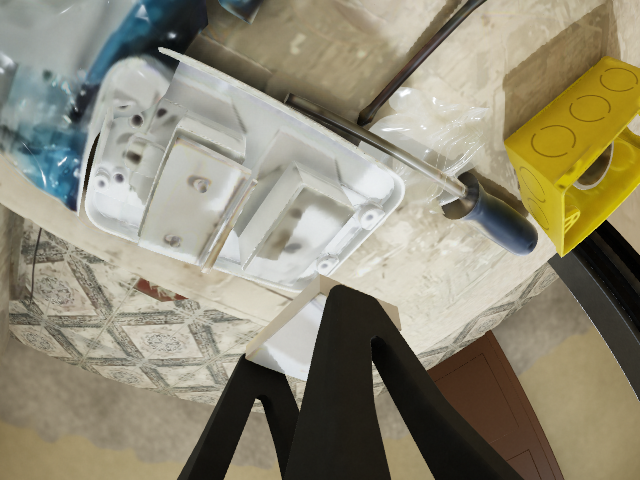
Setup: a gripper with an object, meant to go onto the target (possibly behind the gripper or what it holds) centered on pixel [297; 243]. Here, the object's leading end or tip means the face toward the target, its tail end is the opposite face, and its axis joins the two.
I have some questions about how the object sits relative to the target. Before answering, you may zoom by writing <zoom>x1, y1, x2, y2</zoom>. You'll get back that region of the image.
<zoom>180, 150, 470, 440</zoom>
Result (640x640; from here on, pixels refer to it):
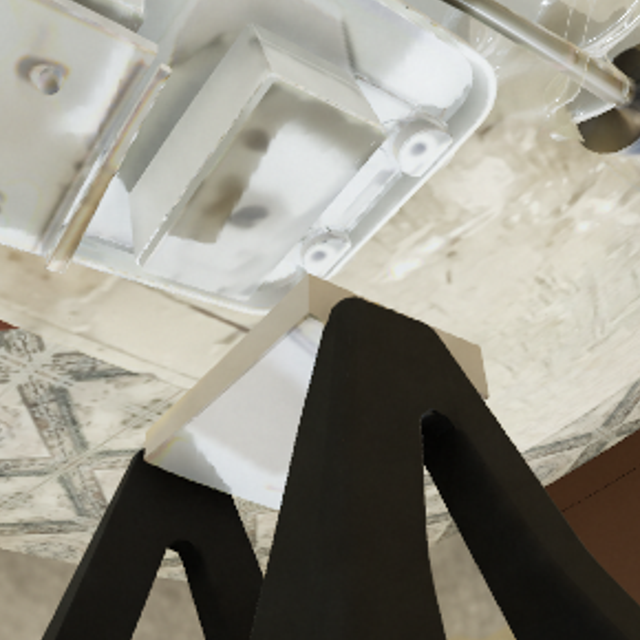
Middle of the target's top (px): [259, 205]
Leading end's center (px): [298, 397]
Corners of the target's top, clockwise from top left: [277, 73], [393, 131], [246, 304], [138, 272]
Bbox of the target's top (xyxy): [138, 73, 393, 304]
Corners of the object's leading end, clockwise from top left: [301, 270], [485, 345], [296, 475], [146, 431]
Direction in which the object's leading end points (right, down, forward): [0.00, -0.67, 0.74]
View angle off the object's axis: 59 degrees
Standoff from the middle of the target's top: 35.4 mm
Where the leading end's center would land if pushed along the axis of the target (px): [258, 224]
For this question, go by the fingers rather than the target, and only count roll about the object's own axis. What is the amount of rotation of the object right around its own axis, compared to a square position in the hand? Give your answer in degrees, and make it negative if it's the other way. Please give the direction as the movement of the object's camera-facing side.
-6
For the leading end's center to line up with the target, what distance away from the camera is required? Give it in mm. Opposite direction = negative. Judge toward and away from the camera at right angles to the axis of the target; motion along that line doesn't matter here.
-4.3
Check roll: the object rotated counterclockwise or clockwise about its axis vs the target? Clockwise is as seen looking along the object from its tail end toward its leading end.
Counterclockwise
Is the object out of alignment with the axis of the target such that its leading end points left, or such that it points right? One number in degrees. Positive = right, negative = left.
12
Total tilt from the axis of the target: 12 degrees
